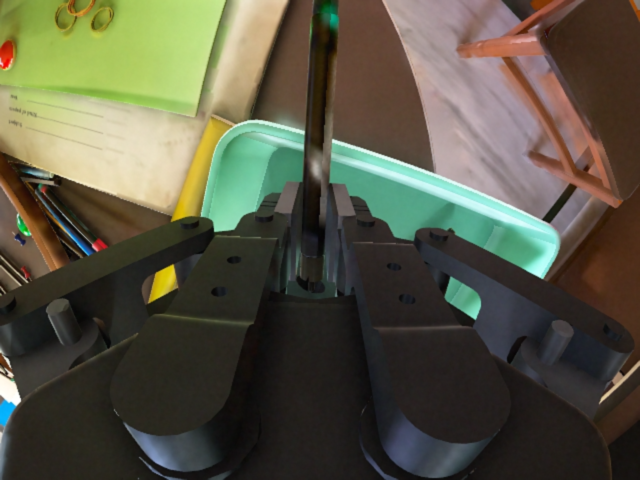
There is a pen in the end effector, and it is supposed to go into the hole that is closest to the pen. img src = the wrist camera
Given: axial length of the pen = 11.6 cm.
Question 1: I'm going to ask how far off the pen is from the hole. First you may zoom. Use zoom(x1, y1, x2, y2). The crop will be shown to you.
zoom(240, 210, 390, 360)
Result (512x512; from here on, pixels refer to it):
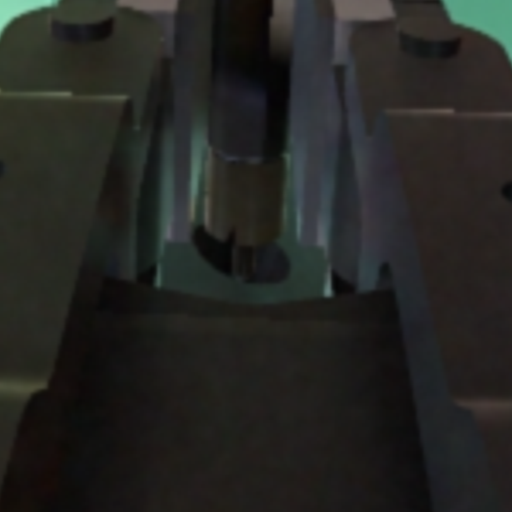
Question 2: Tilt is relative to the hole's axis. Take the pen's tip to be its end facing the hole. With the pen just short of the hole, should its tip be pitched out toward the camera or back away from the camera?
Back away from the camera
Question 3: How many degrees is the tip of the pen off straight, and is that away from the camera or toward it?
3°, toward the camera
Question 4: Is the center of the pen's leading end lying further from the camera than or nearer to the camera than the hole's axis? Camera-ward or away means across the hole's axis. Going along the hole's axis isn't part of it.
nearer
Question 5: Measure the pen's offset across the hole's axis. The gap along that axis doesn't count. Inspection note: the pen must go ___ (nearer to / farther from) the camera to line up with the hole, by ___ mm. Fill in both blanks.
Farther from, 6.8 mm
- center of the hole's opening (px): (241, 252)
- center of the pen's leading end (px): (242, 279)
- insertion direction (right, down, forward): [-0.32, 0.85, 0.42]
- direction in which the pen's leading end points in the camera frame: [-0.05, 0.93, 0.36]
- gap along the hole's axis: 0.08 cm
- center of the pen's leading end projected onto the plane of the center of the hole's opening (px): (240, 284)
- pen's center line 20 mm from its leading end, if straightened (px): (295, 144)
